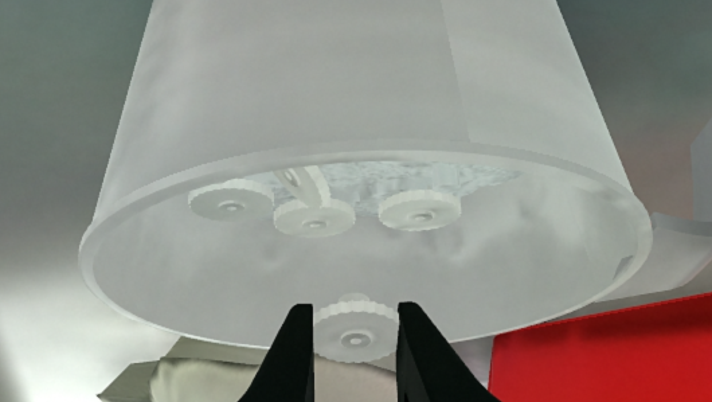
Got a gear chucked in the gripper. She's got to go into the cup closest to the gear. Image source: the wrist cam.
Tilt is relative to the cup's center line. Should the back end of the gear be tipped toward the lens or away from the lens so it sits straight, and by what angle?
Away from the lens, 15°
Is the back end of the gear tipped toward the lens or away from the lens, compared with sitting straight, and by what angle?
Toward the lens, 15°
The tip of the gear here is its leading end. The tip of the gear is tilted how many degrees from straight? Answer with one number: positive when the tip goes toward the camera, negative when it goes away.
-15°
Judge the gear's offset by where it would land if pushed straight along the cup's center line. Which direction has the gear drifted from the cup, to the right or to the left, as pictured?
It has drifted to the left.
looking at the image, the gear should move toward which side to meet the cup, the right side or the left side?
the right side
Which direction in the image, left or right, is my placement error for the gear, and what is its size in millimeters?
Left, 1.8 mm
